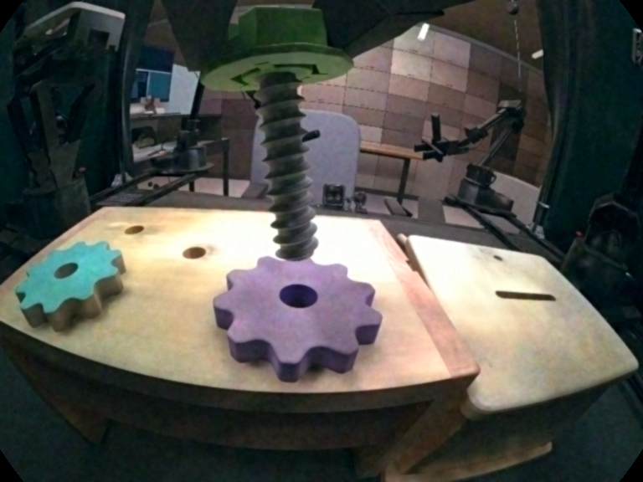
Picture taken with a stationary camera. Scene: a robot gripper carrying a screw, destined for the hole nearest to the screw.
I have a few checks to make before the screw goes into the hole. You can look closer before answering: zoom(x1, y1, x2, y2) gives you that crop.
zoom(150, 110, 440, 400)
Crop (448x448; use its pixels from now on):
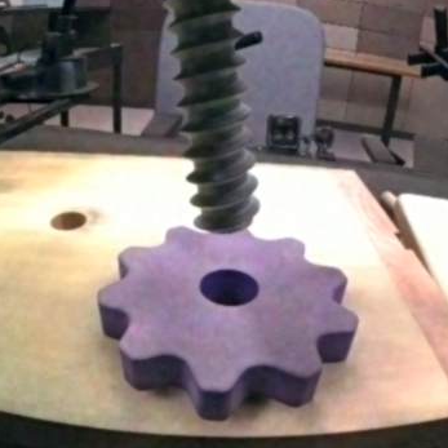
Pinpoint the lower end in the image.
(224, 224)
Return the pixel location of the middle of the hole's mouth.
(229, 286)
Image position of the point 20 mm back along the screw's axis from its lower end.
(209, 109)
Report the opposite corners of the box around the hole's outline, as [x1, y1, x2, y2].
[199, 269, 259, 305]
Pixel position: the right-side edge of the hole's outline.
(259, 288)
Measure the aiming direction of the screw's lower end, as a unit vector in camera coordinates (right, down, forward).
[0.08, 0.92, 0.39]
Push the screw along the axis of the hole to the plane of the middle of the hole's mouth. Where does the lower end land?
(220, 298)
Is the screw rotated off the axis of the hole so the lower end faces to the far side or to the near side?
Near side
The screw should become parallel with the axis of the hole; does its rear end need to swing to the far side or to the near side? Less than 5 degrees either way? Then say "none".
none
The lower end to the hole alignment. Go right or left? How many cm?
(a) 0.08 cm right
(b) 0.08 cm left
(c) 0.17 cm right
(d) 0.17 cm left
c
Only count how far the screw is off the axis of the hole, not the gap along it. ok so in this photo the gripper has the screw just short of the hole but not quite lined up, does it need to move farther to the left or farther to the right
farther to the right
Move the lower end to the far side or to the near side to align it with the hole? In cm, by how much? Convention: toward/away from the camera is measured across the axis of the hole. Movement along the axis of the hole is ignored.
0.40 cm to the far side
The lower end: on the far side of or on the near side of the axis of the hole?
Near side
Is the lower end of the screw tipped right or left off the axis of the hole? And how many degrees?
11 degrees right
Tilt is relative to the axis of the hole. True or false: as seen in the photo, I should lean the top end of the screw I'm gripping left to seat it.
False
